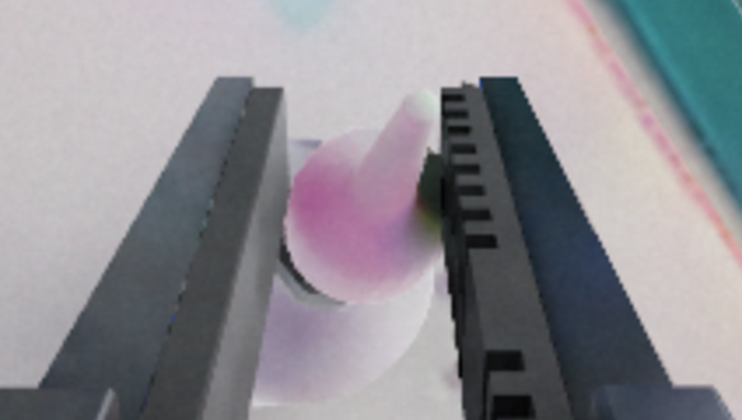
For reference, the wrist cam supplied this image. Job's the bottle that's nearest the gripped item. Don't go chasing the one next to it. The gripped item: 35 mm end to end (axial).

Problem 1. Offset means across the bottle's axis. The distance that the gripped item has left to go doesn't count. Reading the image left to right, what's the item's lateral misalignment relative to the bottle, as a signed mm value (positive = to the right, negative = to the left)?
+3 mm
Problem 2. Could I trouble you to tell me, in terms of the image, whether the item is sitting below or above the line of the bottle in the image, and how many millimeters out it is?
Above, 1 mm
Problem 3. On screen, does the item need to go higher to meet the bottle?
No
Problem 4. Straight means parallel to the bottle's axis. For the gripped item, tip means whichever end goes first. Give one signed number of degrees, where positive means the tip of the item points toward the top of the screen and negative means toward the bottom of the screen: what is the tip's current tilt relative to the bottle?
-3.3
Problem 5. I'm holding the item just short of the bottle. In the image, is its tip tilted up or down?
Down
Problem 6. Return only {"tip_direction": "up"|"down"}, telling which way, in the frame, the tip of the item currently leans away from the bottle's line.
{"tip_direction": "down"}
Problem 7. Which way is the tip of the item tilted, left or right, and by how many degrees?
Right, 4.0 degrees
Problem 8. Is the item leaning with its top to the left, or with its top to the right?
Top to the left
